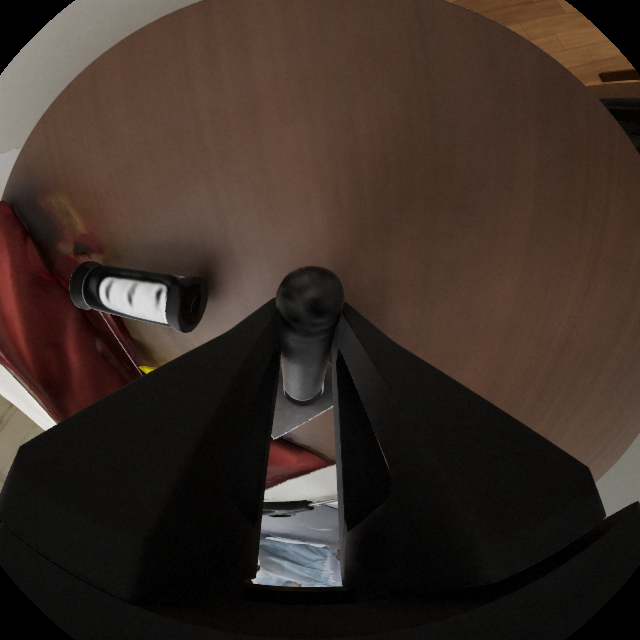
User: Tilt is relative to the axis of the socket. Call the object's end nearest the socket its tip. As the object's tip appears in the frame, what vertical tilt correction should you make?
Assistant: Tip tilted up

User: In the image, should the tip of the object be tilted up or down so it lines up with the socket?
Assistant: up

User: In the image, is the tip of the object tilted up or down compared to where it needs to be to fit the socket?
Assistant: down
